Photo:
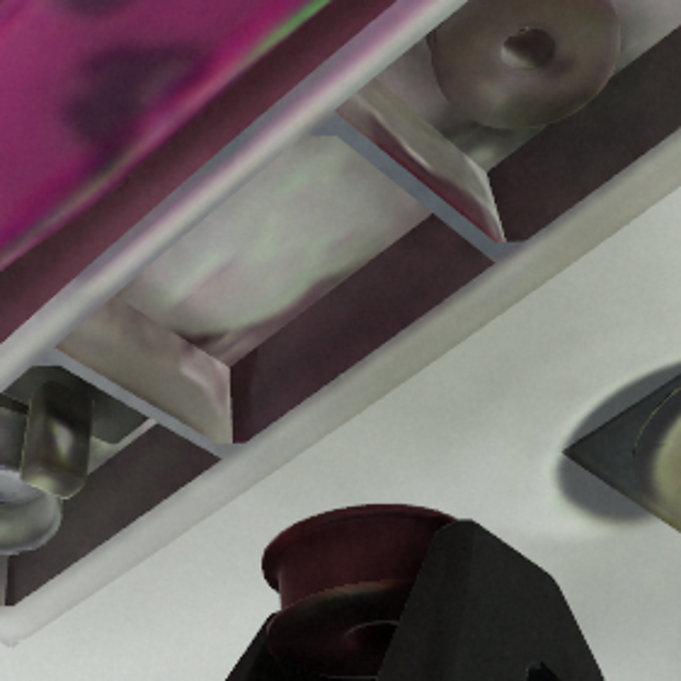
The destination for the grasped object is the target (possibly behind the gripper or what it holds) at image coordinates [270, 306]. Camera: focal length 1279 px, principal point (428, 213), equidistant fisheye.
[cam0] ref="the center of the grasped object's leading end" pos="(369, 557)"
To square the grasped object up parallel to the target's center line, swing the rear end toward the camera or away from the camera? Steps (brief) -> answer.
If it were straight, the grasped object would be seen about 56° from end-on
It's seen about 63° from end-on
Its rear end leans 63 - 56 = 7° away from the camera, so its leading end points toward the camera
=> toward
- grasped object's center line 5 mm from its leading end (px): (374, 603)
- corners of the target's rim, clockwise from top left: (52, 347), (319, 121), (496, 262), (232, 452)
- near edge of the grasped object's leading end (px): (365, 504)
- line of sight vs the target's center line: 44 degrees
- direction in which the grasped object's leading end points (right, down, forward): [-0.12, -0.73, 0.67]
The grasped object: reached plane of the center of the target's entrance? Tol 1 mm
no
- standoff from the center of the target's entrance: 36.1 mm
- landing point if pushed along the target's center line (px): (335, 298)
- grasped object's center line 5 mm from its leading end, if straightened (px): (374, 600)
